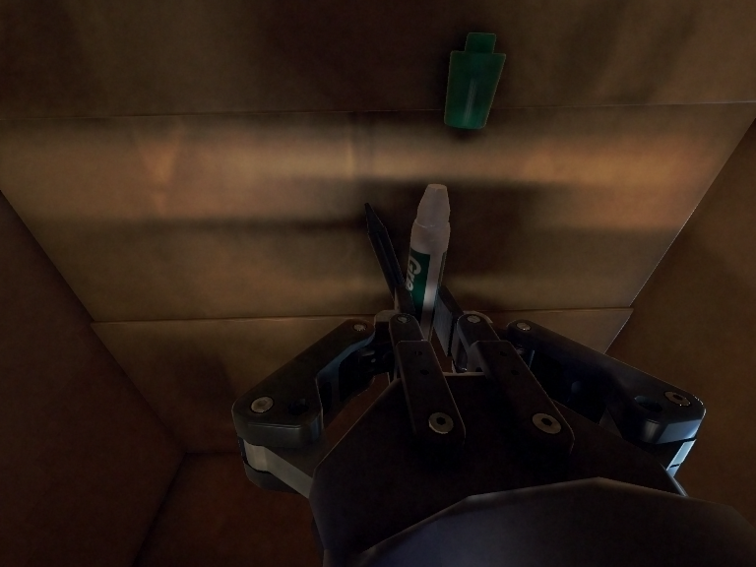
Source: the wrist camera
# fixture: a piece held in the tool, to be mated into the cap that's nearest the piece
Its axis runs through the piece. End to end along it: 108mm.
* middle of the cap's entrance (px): (464, 124)
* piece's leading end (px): (437, 186)
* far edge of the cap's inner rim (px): (464, 120)
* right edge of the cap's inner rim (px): (483, 126)
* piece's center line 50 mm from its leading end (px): (423, 283)
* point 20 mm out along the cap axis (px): (454, 174)
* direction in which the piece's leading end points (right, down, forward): [0.04, -0.84, -0.53]
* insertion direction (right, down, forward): [0.05, -0.78, -0.62]
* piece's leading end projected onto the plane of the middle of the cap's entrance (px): (447, 125)
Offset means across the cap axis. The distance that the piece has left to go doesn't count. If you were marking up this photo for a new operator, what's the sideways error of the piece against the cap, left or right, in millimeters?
Left, 6.3 mm
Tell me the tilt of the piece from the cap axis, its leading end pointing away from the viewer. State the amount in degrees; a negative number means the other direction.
6
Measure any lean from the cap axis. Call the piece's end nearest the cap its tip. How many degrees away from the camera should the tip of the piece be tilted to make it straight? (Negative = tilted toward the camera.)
-6°
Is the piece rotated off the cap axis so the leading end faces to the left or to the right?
left
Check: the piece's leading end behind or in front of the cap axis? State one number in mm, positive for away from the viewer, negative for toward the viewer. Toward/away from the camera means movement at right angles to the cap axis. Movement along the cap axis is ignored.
-6.7
